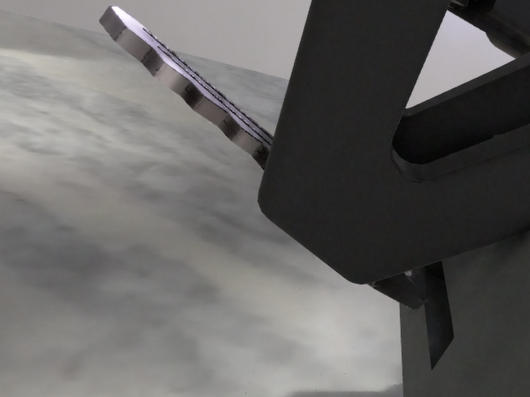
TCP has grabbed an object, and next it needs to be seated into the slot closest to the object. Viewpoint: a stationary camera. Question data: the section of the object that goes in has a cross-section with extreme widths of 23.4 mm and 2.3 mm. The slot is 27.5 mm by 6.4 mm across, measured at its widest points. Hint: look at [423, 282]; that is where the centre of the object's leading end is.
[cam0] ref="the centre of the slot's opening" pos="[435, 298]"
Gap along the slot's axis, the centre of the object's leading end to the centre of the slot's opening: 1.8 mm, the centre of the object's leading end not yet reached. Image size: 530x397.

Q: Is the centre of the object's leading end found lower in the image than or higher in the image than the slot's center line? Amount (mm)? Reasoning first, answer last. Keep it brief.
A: Leading end at [423, 282], slot at [435, 298]
Gap along the axis ≈ 1.8 mm
Pushed straight in, it lands at [433, 287]
Its miss has a component of 9.0 px up in the image
Scale that way ≈ 6.46 px/mm
Offset = 9.0 / 6.46 = 1.4 mm
Final answer: 1.4 mm higher
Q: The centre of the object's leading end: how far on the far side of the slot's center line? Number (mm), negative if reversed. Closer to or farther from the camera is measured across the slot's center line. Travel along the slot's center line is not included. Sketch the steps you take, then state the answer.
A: Leading end at [423, 282], slot at [435, 298]
Gap along the axis ≈ 1.8 mm
Pushed straight in, it lands at [433, 287]
Its miss has a component of 5.5 px away from the camera
Scale that way ≈ 2.0 px/mm
Offset = 5.5 / 2.0 = 2.8 mm
Final answer: 2.8
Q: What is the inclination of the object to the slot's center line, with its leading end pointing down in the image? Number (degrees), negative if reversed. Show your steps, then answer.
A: Leading end at [423, 282]
30 mm back along its center line: [245, 130]
If it were straight, that would be at [211, 190]
The difference has a component of 67.4 px up in the image
At about 8.06 px/mm, that's 67.4 / 8.06 = 8.4 mm
Its back end leans asin(8.4 / 30) = 16° that way, so its leading end points down in the image
Final answer: 16
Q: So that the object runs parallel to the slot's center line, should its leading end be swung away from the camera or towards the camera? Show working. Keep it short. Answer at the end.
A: If it were straight, the object would be seen about 74° from end-on
It's seen about 68° from end-on
Its back end leans 74 - 68 = 6° towards the camera, so its leading end points away from the camera
Final answer: Towards
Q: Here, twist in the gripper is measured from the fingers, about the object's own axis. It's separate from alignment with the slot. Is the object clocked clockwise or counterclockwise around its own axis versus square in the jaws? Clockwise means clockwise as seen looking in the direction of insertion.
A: Clockwise
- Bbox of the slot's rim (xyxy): [420, 239, 454, 371]
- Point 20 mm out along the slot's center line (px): [302, 241]
